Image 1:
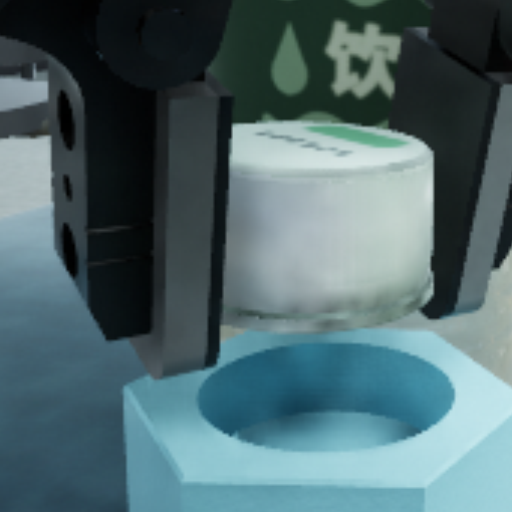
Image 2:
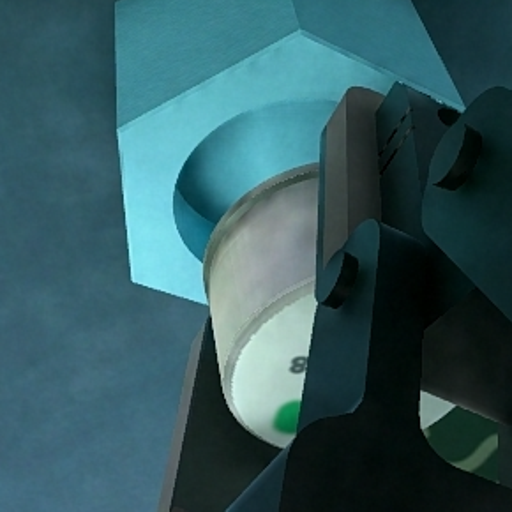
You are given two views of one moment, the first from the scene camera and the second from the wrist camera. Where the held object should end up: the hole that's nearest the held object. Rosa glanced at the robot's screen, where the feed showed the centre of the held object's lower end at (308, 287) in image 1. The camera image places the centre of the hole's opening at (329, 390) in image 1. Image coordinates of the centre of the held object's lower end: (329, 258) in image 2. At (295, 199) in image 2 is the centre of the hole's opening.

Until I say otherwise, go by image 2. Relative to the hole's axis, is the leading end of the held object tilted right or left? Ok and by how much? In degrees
0 degrees
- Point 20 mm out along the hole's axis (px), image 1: (331, 256)
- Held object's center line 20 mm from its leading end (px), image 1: (308, 143)
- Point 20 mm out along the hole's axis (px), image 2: (318, 294)
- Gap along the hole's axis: 15.6 mm
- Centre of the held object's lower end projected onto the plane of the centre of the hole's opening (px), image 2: (310, 186)
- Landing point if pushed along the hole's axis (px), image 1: (307, 392)
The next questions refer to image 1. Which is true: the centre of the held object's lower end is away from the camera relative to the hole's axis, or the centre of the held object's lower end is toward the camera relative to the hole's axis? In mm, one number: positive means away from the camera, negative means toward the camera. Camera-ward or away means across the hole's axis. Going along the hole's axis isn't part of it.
-0.4
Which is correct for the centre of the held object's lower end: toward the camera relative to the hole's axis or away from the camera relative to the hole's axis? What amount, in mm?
Toward, 0.4 mm
